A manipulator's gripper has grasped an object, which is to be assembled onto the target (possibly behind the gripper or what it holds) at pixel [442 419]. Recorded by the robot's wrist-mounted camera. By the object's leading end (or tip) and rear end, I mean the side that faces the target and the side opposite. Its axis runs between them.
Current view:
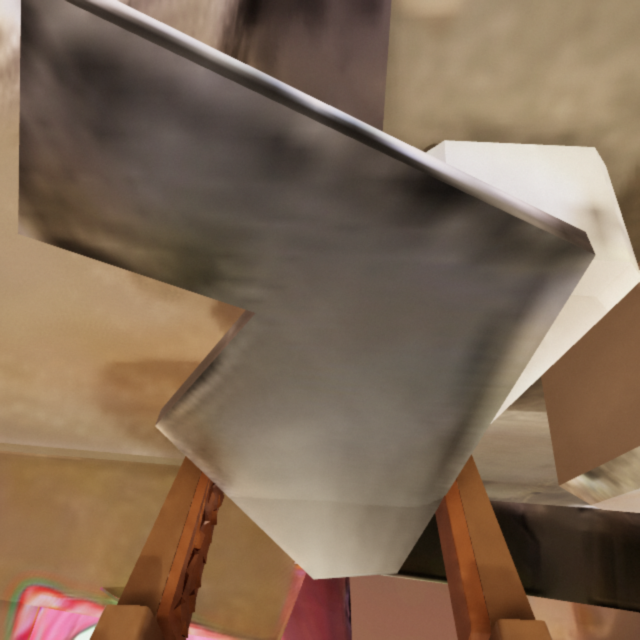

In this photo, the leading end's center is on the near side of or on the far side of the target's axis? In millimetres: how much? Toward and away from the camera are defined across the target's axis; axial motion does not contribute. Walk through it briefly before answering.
Leading end at (317,494), target at (442,419)
Gap along the axis ≈ 25.4 mm
Pushed straight on, it lands at (327,391)
Its miss has a component of 22.5 px to the near side
Scale that way ≈ 1.23 px/mm
Offset = 22.5 / 1.23 = 18.3 mm
So: 18.3 mm to the near side

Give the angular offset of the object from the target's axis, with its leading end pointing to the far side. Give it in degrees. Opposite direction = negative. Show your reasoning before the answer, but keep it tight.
Leading end at (317,494)
10 mm back along its center line: (313,540)
If it were straight, that would be at (313,541)
The difference has a component of 1.1 px to the near side
At about 0.71 px/mm, that's 1.1 / 0.71 = 1.5 mm
Its rear end leans asin(1.5 / 10) = 9° that way, so its leading end points to the far side
So: 9

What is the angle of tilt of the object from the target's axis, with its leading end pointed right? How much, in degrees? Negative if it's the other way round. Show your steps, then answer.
Leading end at (317,494)
10 mm back along its center line: (313,540)
If it were straight, that would be at (313,541)
The difference has a component of 1.1 px right
At about 4.47 px/mm, that's 1.1 / 4.47 = 0.2 mm
Its rear end leans asin(0.2 / 10) = 1° that way, so its leading end points left
So: -1
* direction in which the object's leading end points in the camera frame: [0.09, -0.78, 0.62]
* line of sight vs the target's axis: 72°
